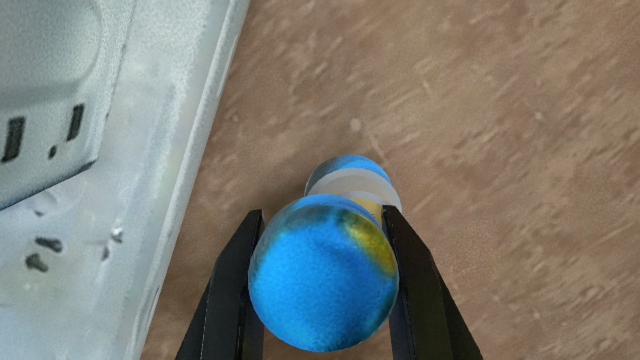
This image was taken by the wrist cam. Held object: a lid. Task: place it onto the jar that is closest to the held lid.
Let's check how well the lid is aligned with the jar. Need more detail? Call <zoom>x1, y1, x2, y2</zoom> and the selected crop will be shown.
<zoom>170, 80, 440, 350</zoom>
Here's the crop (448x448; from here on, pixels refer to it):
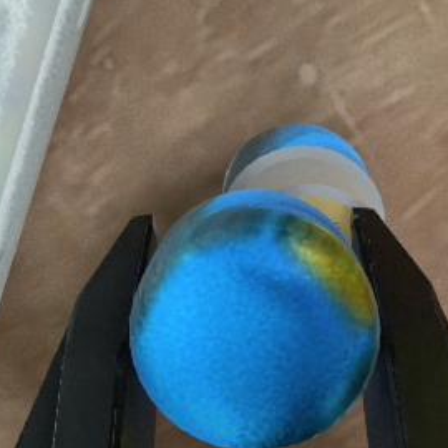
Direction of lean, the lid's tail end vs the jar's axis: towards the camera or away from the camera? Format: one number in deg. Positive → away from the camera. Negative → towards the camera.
-7
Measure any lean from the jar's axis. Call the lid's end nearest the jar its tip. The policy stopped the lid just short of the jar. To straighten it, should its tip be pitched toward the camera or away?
Its tip should be pitched toward the camera.
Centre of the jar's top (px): (308, 260)
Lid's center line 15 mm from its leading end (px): (254, 329)
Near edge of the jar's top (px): (301, 183)
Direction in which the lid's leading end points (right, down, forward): [0.01, -0.14, 0.99]
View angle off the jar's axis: 23 deg
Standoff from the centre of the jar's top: 0.0117 m
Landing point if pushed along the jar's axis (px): (254, 264)
